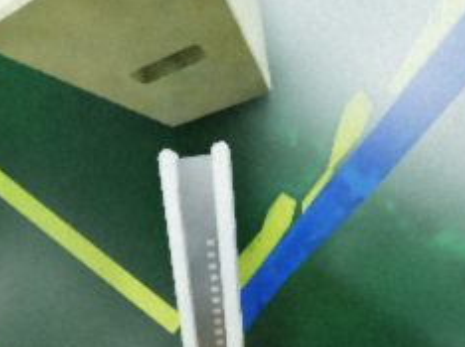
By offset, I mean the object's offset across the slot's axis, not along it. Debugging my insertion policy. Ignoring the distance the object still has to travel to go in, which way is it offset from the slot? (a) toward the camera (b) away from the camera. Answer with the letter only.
a
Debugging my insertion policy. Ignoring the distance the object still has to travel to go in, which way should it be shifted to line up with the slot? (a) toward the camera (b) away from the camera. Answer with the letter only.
b
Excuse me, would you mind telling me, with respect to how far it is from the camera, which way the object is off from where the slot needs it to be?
Too near the camera
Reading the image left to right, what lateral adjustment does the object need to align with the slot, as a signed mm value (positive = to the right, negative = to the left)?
-1.6 mm
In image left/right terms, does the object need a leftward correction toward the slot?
Yes
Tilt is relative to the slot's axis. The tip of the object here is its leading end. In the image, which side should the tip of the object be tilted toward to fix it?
Left
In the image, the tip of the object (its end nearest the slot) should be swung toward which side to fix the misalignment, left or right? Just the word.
left
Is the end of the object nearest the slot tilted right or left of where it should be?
right
